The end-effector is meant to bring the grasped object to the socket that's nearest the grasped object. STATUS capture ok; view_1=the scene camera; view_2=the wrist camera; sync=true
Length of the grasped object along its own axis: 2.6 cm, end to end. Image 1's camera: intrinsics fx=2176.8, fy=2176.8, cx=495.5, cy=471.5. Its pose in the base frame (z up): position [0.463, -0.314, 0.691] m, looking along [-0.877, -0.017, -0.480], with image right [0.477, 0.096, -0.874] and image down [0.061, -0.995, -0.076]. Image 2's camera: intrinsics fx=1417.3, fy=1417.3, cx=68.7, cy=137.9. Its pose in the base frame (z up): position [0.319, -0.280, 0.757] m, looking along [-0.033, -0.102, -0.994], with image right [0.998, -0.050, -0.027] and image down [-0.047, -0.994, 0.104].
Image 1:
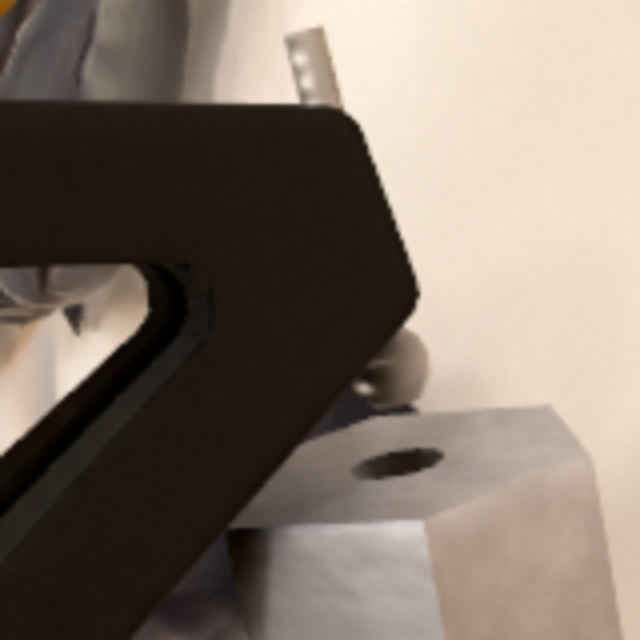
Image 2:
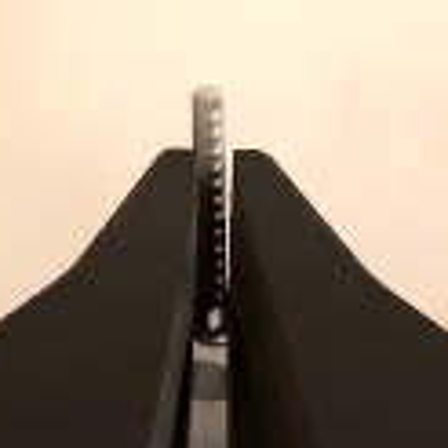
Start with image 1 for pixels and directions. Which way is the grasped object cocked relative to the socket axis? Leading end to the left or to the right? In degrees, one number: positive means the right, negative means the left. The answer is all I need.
3

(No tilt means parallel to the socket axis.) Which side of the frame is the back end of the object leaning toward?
Left

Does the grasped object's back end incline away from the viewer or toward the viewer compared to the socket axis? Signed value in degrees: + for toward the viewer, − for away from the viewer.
-5

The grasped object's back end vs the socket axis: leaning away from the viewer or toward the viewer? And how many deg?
5° away
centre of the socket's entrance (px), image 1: (397, 463)
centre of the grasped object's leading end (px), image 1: (397, 402)
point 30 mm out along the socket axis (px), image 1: (314, 33)
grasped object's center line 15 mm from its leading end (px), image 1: (345, 190)
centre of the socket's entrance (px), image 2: (204, 380)
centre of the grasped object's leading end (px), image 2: (211, 339)
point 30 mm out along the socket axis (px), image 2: (237, 96)
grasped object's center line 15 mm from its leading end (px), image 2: (212, 201)
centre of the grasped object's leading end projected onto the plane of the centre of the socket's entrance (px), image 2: (207, 376)
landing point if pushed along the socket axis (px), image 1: (408, 461)
